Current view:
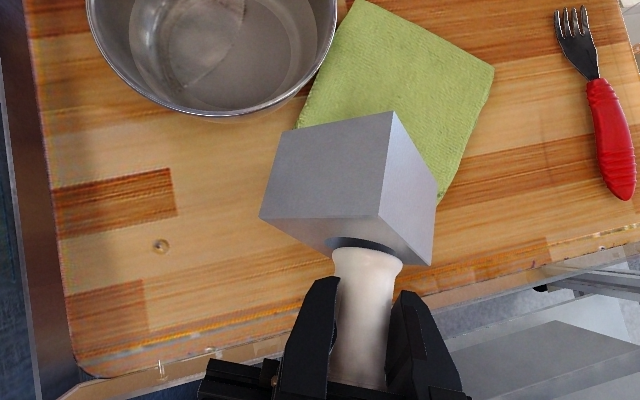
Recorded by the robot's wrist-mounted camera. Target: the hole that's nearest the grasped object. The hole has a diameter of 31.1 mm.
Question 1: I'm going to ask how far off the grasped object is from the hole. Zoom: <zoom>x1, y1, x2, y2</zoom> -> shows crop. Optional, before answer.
<zoom>260, 180, 480, 400</zoom>
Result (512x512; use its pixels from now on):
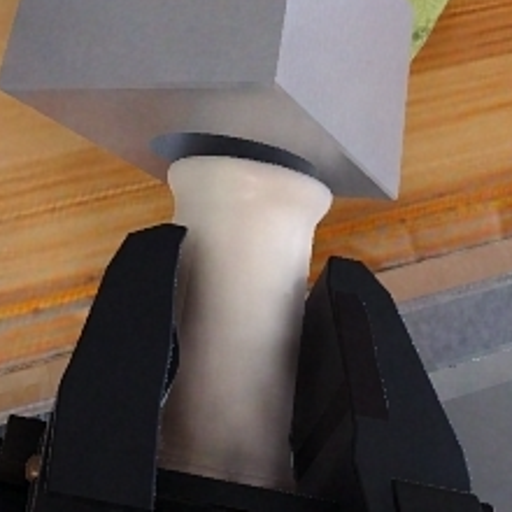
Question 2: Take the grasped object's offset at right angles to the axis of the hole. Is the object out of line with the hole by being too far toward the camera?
No
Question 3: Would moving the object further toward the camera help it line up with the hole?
Yes
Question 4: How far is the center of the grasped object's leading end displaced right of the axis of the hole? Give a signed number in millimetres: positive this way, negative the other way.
3.7
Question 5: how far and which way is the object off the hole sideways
3.7 mm right
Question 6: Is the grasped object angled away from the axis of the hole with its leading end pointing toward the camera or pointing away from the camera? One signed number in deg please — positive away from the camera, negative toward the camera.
0
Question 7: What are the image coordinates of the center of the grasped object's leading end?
(249, 178)
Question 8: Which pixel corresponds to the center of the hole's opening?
(231, 160)
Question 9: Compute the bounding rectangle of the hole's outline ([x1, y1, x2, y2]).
[149, 132, 317, 184]
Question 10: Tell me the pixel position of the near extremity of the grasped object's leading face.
(253, 158)
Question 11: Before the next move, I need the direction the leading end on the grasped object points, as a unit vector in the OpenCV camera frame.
[0.20, -0.91, 0.36]
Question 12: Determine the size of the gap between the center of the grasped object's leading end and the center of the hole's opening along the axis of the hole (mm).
2.0
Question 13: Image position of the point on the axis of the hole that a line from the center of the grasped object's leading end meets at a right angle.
(230, 170)
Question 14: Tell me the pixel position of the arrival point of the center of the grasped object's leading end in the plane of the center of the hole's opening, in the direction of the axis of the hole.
(251, 168)
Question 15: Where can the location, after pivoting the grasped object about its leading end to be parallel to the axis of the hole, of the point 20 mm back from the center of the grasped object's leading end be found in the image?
(232, 288)
